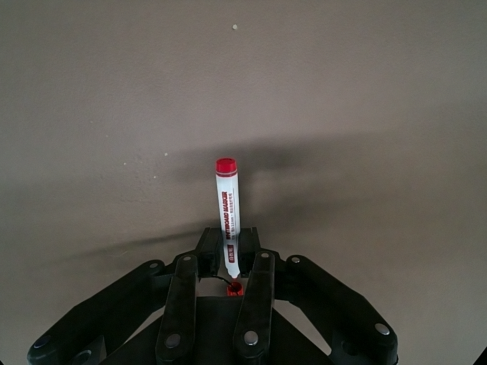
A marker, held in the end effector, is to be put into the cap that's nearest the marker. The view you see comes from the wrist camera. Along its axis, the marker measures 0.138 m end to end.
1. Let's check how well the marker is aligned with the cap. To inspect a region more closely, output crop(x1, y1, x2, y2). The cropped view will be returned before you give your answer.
crop(180, 230, 280, 330)
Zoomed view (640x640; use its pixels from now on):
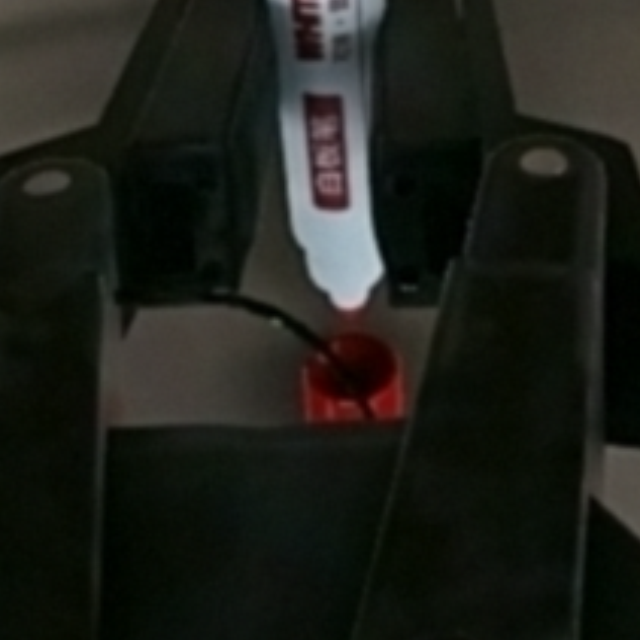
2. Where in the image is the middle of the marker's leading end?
(351, 313)
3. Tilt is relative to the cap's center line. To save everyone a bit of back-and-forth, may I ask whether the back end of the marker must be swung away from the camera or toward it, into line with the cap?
Away
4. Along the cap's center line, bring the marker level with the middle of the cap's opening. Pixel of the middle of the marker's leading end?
(353, 373)
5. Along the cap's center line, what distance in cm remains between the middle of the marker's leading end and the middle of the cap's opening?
1.18 cm
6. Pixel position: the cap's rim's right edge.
(391, 363)
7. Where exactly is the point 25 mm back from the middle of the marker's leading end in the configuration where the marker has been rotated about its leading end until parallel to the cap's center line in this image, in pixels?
(346, 183)
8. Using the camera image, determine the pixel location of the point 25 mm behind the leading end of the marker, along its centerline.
(343, 214)
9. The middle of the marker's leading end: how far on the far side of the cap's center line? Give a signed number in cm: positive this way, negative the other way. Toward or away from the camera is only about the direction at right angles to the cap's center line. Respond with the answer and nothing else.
-0.15
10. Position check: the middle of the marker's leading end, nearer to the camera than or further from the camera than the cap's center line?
Nearer
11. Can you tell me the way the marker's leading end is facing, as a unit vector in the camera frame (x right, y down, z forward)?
[0.03, 0.88, 0.47]
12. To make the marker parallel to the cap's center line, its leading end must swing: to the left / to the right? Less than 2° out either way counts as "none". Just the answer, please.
none
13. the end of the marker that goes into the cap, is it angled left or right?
right
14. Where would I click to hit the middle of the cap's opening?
(352, 366)
